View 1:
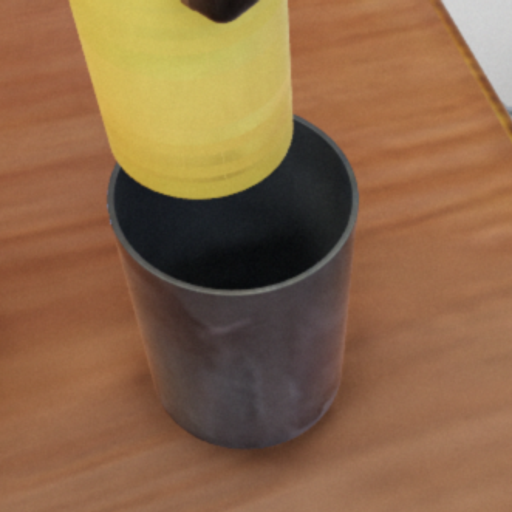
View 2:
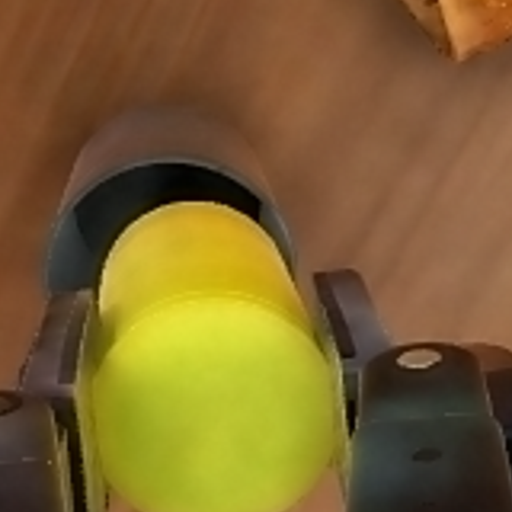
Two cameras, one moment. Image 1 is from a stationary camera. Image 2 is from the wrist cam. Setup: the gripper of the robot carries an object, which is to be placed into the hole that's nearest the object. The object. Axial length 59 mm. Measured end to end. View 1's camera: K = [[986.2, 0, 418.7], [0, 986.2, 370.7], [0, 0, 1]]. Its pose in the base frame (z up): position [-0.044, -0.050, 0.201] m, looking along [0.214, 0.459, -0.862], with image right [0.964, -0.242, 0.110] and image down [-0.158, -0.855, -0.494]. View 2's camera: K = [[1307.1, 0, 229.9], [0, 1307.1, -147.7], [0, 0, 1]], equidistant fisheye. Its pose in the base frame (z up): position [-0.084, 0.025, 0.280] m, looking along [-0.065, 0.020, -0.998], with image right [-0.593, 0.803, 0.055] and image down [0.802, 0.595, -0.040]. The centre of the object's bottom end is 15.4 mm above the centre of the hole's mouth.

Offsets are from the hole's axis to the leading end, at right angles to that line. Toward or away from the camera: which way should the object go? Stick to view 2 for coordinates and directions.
Away from the camera
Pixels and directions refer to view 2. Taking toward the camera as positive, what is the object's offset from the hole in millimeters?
2.6 mm
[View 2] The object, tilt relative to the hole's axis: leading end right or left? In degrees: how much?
1 deg left
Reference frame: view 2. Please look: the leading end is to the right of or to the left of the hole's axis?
Right
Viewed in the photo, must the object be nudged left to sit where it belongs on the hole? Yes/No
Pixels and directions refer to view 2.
Yes
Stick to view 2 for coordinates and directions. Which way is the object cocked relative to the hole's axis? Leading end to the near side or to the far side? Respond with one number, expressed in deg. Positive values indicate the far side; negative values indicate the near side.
2
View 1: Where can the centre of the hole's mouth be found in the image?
(235, 192)
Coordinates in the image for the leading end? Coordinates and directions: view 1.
(201, 128)
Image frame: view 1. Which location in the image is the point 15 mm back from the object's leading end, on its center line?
(190, 58)
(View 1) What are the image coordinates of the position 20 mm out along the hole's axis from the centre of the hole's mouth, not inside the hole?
(228, 111)
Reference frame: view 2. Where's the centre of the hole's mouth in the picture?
(170, 280)
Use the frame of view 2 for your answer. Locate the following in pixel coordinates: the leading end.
(194, 290)
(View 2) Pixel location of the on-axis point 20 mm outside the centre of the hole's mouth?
(171, 315)
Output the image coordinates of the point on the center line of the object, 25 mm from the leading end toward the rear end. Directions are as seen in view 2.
(201, 335)
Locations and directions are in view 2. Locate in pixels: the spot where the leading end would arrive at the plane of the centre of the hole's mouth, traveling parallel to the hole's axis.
(191, 264)
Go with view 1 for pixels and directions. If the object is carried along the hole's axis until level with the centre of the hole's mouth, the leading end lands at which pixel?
(208, 190)
